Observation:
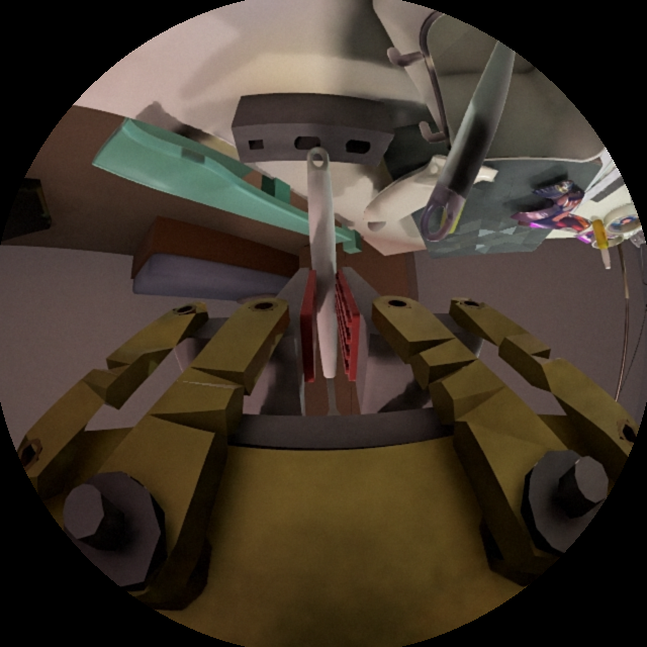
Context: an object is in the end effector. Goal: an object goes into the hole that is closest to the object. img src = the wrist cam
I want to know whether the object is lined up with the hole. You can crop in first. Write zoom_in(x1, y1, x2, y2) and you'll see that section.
zoom_in(250, 120, 360, 230)
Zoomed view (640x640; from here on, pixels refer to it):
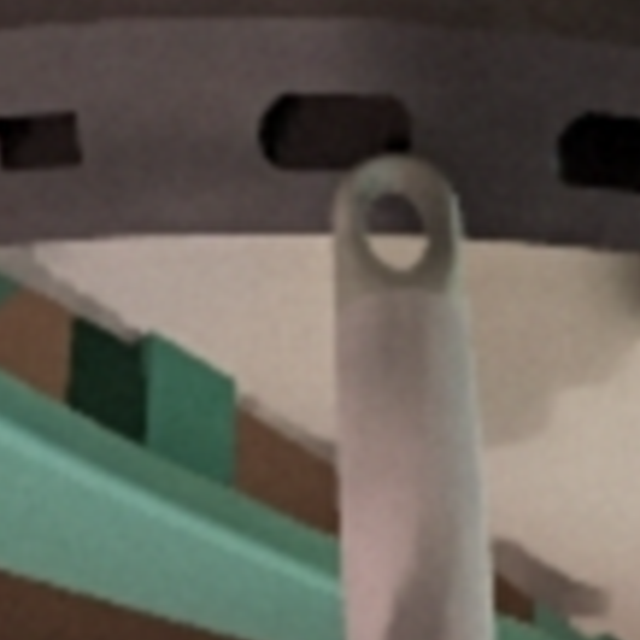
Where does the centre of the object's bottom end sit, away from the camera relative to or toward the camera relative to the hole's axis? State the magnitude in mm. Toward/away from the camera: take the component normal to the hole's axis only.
away, 3.5 mm
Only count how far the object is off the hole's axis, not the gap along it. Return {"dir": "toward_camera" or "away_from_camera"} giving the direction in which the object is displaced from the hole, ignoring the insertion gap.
{"dir": "away_from_camera"}
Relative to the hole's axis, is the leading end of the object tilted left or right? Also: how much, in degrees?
left, 1°
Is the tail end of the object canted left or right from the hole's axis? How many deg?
right, 1°
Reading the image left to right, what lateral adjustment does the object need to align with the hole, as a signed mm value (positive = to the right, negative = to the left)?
-5.9 mm
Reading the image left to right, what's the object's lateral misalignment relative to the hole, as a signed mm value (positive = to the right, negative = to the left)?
+5.9 mm
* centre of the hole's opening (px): x=336, y=133
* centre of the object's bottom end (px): x=391, y=164
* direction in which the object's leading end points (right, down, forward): [-0.05, -1.00, 0.02]
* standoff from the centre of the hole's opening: 2.0 mm
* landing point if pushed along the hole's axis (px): x=391, y=152
